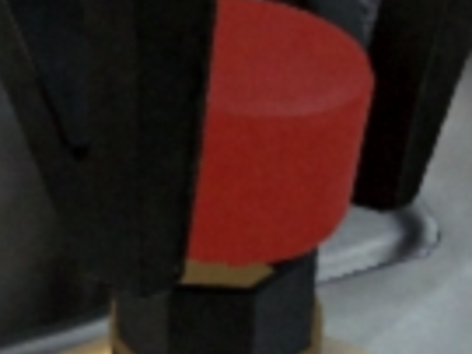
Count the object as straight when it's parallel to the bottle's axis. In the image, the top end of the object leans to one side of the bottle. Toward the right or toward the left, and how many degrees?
Toward the right, 7°

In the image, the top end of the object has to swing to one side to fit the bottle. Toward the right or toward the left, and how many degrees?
Toward the left, 7°

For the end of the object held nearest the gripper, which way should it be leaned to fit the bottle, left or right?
left

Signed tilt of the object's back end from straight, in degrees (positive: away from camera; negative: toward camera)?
+8°

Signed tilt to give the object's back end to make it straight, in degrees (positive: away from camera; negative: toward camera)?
-8°
